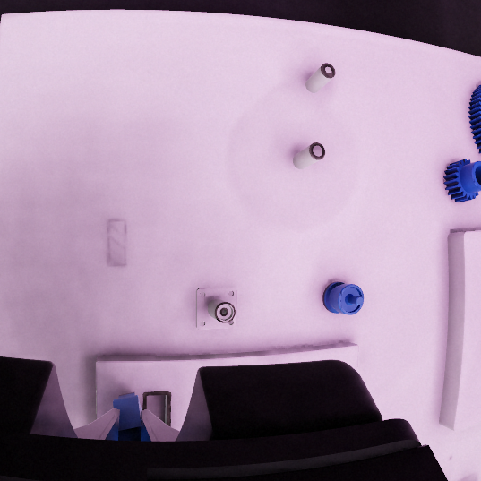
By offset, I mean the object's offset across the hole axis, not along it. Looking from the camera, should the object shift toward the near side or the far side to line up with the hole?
Far side
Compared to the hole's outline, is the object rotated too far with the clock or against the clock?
against
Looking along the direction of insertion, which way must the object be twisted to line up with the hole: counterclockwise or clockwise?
clockwise
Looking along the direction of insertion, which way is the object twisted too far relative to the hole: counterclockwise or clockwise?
counterclockwise
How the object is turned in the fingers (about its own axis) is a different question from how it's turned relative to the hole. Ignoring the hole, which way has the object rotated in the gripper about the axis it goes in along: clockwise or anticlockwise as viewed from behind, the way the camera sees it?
anticlockwise
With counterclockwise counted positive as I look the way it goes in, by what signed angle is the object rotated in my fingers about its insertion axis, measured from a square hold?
15°
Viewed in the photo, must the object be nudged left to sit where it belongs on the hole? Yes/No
No
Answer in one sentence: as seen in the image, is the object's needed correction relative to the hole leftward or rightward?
Its needed correction is rightward.
